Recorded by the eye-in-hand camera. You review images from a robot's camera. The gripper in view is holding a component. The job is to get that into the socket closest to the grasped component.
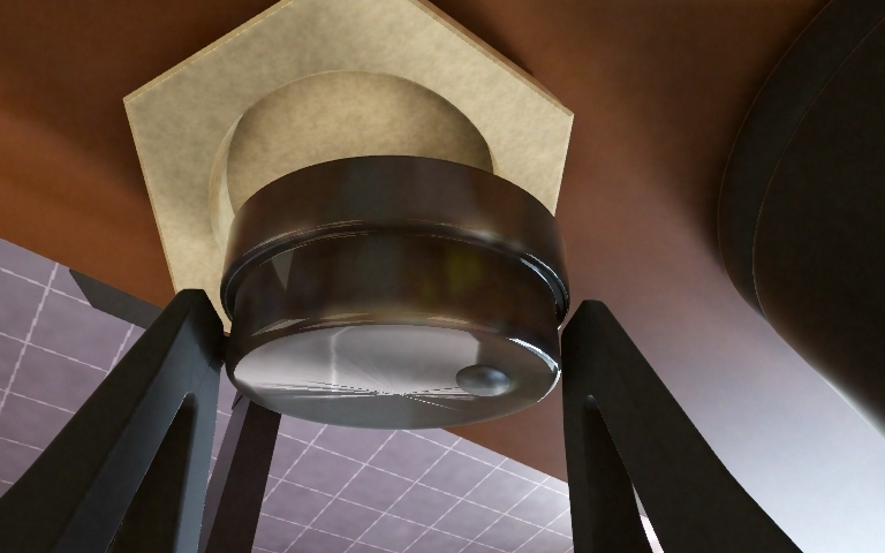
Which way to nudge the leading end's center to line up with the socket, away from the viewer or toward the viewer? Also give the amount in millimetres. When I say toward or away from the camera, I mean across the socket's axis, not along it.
0 mm
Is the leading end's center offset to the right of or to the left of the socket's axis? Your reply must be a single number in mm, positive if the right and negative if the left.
8
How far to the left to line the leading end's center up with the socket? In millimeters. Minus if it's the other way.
8
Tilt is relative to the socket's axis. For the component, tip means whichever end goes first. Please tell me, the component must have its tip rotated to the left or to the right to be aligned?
To the left.
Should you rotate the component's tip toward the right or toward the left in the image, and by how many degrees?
Toward the left, 1.6°
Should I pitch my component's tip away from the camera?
Yes.
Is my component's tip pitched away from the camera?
No.
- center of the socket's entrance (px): (362, 223)
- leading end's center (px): (400, 270)
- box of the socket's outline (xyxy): [208, 69, 505, 336]
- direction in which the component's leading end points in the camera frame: [-0.02, -0.86, 0.51]
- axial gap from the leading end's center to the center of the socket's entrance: 19 mm
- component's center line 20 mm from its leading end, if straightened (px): (403, 337)
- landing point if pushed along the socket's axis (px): (398, 225)
